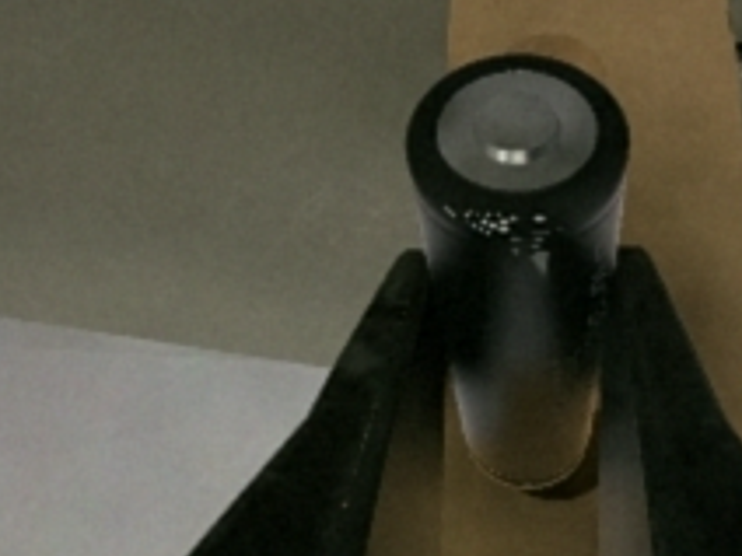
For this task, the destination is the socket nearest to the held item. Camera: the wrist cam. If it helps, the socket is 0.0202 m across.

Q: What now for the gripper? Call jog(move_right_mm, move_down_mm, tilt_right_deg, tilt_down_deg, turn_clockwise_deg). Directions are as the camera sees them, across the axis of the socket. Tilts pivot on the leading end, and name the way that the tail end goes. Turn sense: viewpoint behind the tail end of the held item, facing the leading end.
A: jog(4.3, 0.1, -1, 9, 0)

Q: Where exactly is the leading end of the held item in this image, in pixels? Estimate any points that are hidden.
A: [527, 430]

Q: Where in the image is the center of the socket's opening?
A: [556, 434]

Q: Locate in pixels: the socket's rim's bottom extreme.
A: [557, 501]

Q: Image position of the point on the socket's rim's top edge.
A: [555, 369]

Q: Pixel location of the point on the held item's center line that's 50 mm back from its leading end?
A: [520, 245]

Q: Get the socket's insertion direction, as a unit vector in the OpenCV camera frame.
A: [0.07, 0.25, 0.96]

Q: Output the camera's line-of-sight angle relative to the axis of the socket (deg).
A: 11°

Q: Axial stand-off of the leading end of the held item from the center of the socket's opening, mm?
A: Can't tell exactly when looking along the axis: roughly 0 to 7 mm. A side view would help.

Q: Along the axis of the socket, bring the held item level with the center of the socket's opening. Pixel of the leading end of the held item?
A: [527, 433]

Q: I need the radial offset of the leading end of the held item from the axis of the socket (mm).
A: 4.3 mm
